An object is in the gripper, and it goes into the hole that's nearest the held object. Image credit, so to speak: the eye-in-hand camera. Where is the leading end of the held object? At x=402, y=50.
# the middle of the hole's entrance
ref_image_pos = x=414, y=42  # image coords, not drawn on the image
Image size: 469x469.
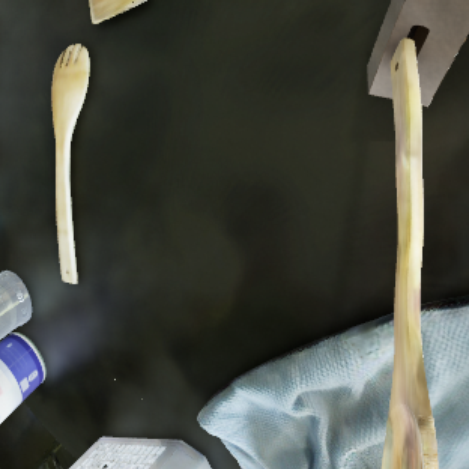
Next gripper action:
Tilt the object's rear end 3° right and 9° towards the camera, pivoting on its leading end. Shift the object 7.2 mm right and 3.4 mm towards the camera. Then slide it straight in.
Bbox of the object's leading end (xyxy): [391, 36, 413, 63]
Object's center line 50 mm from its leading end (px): x=405, y=106
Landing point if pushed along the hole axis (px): x=401, y=48
